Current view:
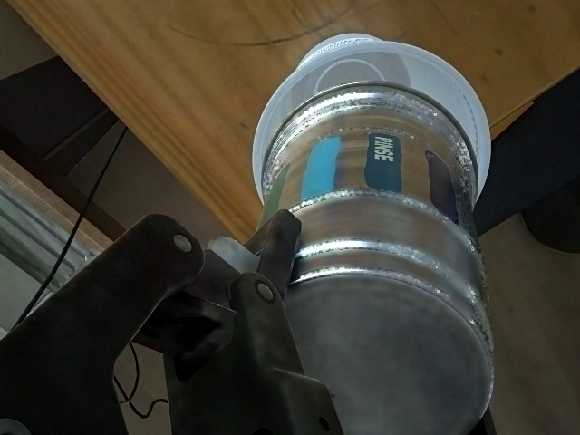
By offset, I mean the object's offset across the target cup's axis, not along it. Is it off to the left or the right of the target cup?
left
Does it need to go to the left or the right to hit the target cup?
right
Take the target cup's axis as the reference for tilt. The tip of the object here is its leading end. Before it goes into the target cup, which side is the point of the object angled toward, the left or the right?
It's angled toward the right.
